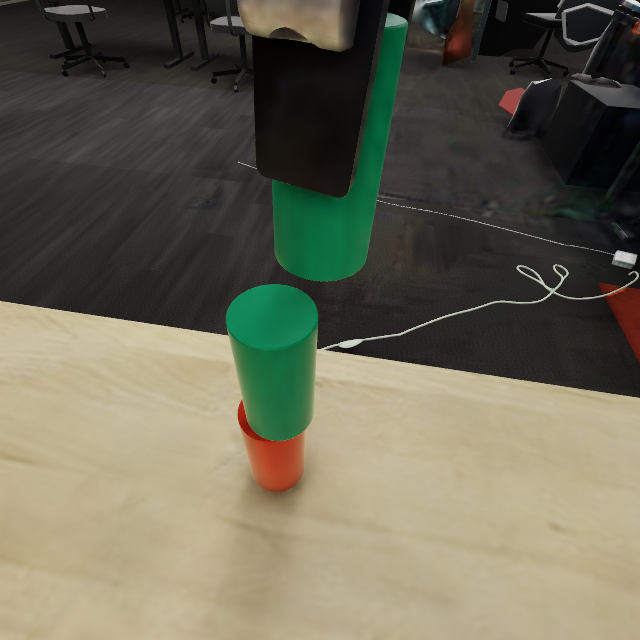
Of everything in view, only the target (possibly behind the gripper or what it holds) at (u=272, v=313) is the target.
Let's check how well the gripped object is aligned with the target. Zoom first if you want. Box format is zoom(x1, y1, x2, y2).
zoom(100, 90, 420, 410)
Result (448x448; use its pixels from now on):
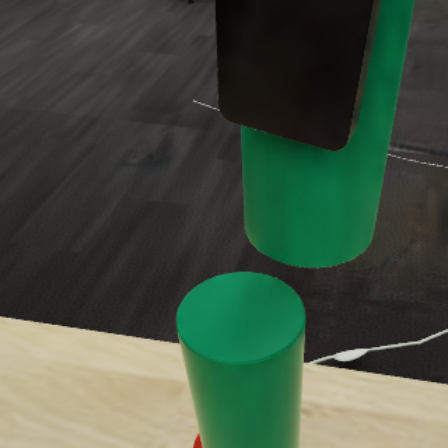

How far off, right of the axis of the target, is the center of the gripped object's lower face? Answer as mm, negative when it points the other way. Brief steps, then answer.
Bottom at [309, 227], target at [241, 313]
Gap along the axis ≈ 13.5 mm
Pushed straight on, it lands at [307, 271]
Its miss has a component of 66.9 px right
Scale that way ≈ 4.21 px/mm
Offset = 66.9 / 4.21 = 15.9 mm
Answer: 15.9

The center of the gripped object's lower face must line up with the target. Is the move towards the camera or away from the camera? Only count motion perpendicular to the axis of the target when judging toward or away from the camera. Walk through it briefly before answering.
Bottom at [309, 227], target at [241, 313]
Gap along the axis ≈ 13.5 mm
Pushed straight on, it lands at [307, 271]
Its miss has a component of 40.0 px away from the camera
Scale that way ≈ 2.89 px/mm
Offset = 40.0 / 2.89 = 13.8 mm
Answer: towards

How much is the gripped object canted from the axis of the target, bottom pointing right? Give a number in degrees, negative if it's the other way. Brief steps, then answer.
Bottom at [309, 227]
10 mm back along its center line: [311, 189]
If it were straight, that would be at [310, 189]
The difference has a component of 1.1 px right
At about 4.63 px/mm, that's 1.1 / 4.63 = 0.2 mm
Its rear end leans asin(0.2 / 10) = 1° that way, so its bottom points left
Answer: -1

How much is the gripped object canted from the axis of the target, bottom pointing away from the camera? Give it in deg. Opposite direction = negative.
-1
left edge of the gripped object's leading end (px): [244, 226]
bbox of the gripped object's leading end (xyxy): [244, 192, 372, 269]
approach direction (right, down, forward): [-0.03, 0.69, 0.73]
